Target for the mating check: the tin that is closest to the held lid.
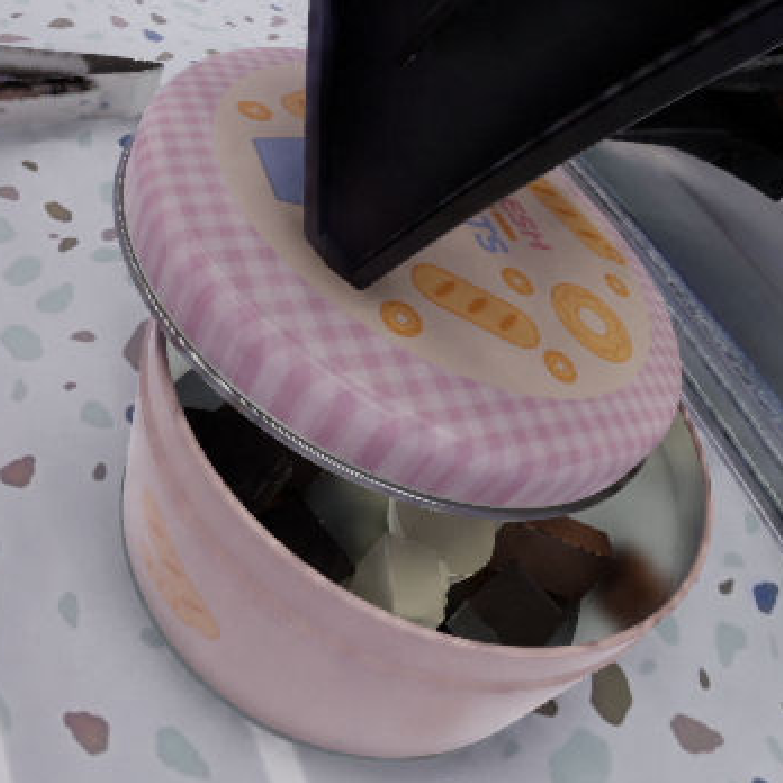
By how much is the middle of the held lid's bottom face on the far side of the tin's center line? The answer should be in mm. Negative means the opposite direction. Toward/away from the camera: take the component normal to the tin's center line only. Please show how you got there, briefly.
Lower end at (419, 250), tin at (472, 362)
Gap along the axis ≈ 7.7 mm
Pushed straight on, it lands at (406, 276)
Its miss has a component of 40.8 px away from the camera
Scale that way ≈ 2.49 px/mm
Offset = 40.8 / 2.49 = 16.4 mm
Answer: 16.4

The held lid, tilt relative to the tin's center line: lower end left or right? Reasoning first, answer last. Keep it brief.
Lower end at (419, 250)
10 mm back along its center line: (441, 218)
If it were straight, that would be at (438, 216)
The difference has a component of 3.5 px right
At about 4.5 px/mm, that's 3.5 / 4.5 = 0.8 mm
Its top leans asin(0.8 / 10) = 5° that way, so its lower end points left
Answer: left
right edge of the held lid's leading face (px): (655, 415)
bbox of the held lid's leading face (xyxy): [112, 82, 655, 523]
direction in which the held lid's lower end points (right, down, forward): [-0.53, 0.62, 0.58]
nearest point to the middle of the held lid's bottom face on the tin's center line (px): (489, 337)
